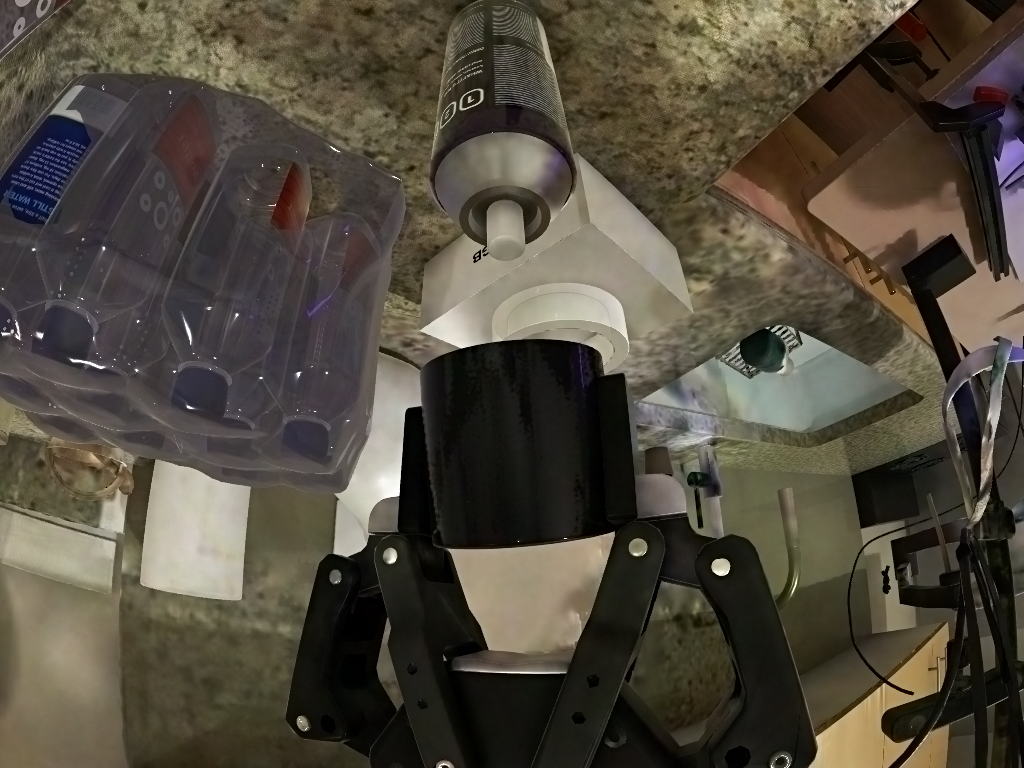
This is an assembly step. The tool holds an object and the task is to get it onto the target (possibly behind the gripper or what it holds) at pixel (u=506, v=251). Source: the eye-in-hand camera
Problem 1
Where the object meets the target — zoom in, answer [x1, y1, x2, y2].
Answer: [340, 100, 750, 510]
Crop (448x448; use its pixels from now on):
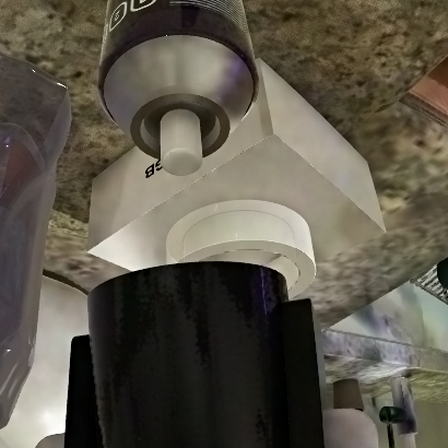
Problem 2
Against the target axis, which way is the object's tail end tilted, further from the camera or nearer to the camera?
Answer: further
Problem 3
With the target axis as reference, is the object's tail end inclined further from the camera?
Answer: yes
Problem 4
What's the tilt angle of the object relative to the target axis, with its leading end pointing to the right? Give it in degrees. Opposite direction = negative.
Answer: -3
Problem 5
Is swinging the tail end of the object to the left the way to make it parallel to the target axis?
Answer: yes
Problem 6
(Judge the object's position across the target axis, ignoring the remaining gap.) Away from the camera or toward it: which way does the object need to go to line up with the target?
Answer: toward
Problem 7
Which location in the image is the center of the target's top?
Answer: (181,165)
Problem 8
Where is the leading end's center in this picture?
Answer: (187,294)
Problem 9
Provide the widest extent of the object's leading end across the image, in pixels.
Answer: 199 px
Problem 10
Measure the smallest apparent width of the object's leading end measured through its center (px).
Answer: 54 px
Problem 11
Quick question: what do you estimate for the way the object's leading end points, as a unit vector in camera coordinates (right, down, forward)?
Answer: [-0.09, -0.97, 0.24]
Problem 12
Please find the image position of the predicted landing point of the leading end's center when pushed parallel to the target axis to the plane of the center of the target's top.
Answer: (183,182)
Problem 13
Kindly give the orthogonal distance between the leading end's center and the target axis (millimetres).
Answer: 8.2 mm
